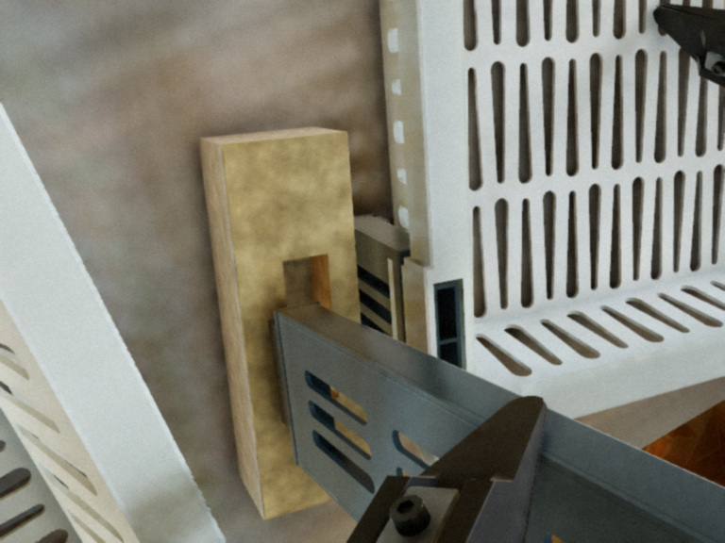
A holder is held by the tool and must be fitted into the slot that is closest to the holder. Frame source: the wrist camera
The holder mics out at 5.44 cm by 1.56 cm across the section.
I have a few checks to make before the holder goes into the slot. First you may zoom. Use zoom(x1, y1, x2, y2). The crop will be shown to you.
zoom(130, 143, 530, 543)
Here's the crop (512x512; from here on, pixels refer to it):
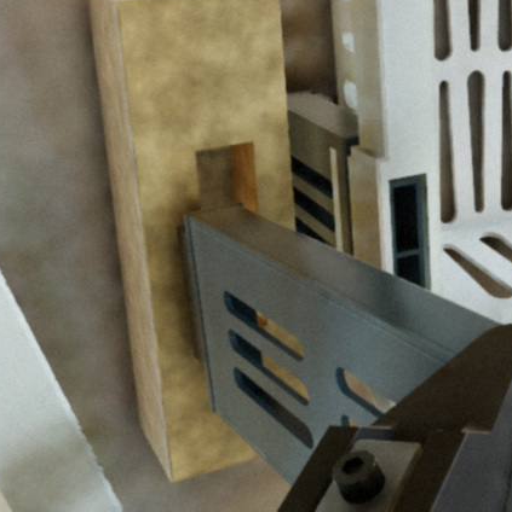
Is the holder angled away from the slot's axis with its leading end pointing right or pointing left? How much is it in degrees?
3.3° left
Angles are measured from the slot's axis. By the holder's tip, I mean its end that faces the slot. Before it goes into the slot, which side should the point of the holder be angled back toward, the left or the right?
It should be angled back toward the right.
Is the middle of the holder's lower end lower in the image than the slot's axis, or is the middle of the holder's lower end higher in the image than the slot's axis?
lower
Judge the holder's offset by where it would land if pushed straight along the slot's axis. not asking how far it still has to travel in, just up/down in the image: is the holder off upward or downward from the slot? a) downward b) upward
a
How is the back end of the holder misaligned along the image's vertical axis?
Tilted up
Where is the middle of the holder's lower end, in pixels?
(200, 289)
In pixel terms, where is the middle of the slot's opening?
(232, 241)
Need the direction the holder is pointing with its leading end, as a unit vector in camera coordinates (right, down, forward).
[-0.45, -0.14, 0.88]
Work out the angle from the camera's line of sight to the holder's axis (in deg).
26.1
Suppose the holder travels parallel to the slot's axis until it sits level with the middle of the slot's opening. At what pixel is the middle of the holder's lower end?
(198, 286)
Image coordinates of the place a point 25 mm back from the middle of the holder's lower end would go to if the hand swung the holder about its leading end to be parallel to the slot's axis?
(230, 321)
